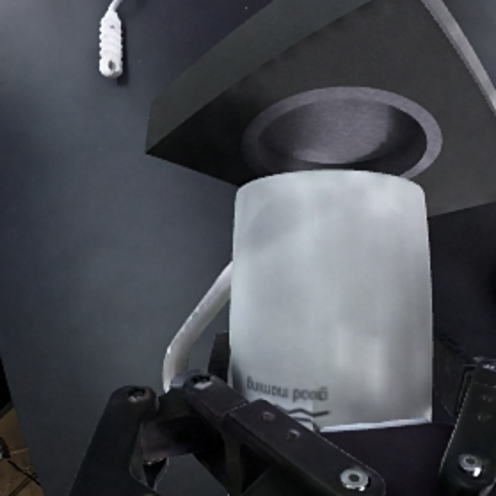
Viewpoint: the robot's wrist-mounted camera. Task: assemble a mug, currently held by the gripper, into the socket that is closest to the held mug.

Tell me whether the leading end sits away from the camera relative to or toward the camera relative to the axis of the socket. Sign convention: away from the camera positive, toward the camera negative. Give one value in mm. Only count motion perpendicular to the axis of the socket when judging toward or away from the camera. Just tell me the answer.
-12.3
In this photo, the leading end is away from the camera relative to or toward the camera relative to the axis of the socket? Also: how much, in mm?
12.3 mm toward
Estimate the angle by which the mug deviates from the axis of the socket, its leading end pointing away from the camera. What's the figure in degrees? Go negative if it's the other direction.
-14
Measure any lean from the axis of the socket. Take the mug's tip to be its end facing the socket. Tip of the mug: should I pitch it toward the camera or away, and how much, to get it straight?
Away, 14°
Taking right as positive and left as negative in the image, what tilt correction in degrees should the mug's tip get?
-2°
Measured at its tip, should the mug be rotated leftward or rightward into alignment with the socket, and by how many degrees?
Leftward, 2°
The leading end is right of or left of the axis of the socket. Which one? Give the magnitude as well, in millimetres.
6.4 mm left
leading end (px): (330, 190)
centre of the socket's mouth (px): (343, 151)
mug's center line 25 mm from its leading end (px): (332, 256)
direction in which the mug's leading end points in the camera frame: [-0.02, -0.99, -0.12]
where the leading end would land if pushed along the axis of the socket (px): (326, 137)
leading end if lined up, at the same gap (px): (348, 202)
